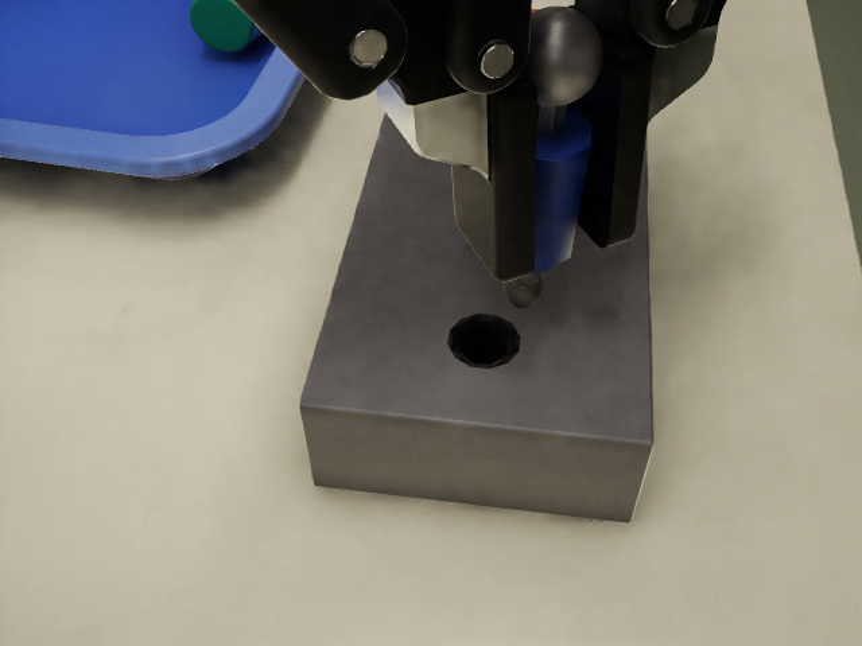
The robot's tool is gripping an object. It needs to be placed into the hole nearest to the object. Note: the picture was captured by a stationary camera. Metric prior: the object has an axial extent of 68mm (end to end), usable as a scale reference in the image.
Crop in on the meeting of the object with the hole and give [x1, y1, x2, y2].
[410, 250, 640, 480]
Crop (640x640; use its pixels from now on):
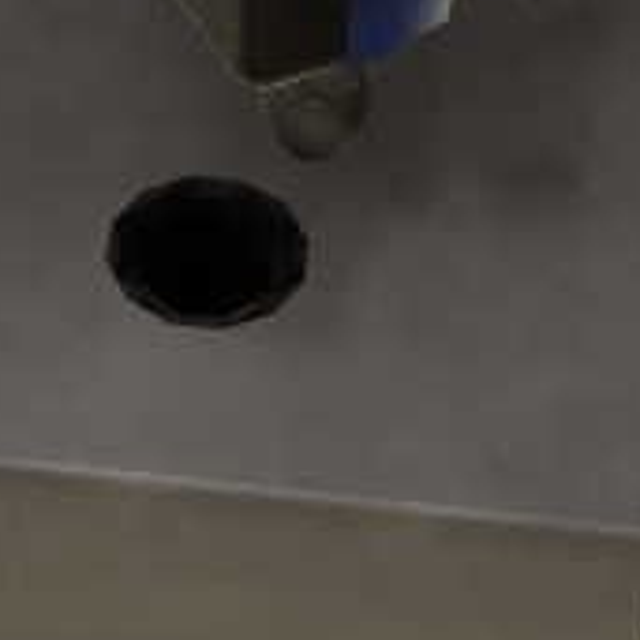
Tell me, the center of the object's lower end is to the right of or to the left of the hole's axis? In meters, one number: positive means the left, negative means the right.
-0.007
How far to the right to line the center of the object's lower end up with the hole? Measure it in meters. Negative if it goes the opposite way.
-0.007
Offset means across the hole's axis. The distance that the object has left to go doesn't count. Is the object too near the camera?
No
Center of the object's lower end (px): (310, 138)
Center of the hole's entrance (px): (207, 250)
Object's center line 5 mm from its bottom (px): (316, 94)
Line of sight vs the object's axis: 39 degrees
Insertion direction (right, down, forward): [0.01, 0.67, 0.74]
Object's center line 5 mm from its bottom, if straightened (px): (315, 90)
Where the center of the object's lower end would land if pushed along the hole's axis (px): (304, 206)
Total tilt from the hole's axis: 5 degrees
